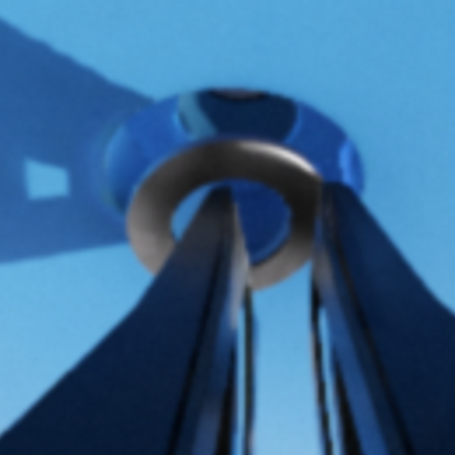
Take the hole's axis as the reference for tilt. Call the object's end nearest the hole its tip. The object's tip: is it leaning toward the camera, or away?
away

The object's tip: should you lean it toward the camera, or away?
toward

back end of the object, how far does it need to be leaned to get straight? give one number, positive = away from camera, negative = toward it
+13.3°

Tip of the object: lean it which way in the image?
Right

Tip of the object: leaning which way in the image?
Left

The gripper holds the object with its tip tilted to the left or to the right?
The tip is tilted to the left.
